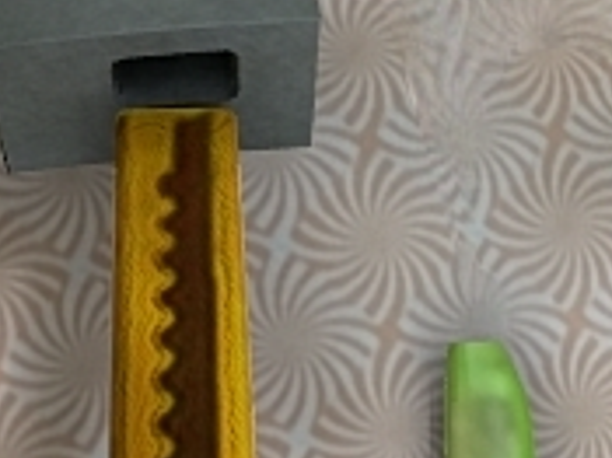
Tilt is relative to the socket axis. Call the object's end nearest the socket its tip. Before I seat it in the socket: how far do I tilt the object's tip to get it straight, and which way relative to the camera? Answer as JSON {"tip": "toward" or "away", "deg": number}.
{"tip": "toward", "deg": 3}

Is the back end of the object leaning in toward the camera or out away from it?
toward

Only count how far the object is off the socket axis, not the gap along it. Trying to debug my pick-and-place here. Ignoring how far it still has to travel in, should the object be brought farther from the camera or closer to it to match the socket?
Closer

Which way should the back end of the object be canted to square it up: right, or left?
It should be canted right.
